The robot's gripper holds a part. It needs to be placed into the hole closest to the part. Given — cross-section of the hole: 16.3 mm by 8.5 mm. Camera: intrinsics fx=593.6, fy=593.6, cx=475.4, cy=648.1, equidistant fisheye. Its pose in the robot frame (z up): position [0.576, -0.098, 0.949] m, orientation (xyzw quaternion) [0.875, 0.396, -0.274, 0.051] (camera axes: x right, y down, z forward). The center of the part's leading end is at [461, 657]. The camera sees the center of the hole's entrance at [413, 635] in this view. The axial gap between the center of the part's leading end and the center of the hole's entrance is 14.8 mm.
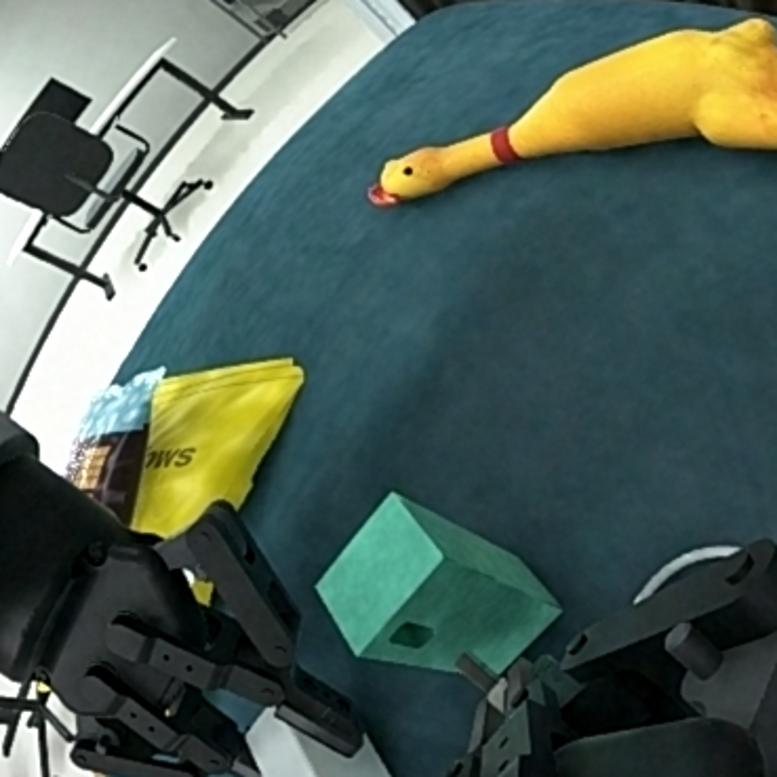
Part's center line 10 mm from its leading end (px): [489, 681]
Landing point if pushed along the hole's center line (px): [434, 619]
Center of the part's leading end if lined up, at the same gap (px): [439, 674]
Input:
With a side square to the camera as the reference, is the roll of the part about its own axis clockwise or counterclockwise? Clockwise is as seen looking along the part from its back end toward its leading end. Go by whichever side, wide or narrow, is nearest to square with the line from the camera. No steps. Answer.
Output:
Counterclockwise
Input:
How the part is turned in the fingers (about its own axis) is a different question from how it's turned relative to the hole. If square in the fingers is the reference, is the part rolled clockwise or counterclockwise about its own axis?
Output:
Clockwise
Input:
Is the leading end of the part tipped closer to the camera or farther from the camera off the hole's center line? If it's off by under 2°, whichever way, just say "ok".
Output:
Closer
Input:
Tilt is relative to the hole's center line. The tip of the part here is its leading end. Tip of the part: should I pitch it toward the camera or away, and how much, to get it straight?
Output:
Away, 22°
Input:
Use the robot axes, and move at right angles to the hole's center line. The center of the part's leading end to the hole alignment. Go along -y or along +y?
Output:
-y
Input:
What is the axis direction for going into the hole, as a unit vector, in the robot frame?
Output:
[-1.00, 0.00, 0.00]
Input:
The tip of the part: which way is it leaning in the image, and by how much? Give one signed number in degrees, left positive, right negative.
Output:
14°
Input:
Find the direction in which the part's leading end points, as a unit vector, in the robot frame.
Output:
[-0.90, -0.08, 0.43]
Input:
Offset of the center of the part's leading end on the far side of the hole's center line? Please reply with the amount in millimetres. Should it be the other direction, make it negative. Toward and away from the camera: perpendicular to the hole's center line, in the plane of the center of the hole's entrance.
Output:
-1
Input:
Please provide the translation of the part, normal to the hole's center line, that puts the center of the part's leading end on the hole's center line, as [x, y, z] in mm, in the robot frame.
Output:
[0.0, -7.2, 2.4]
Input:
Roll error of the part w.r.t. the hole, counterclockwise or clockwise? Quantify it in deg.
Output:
10° clockwise
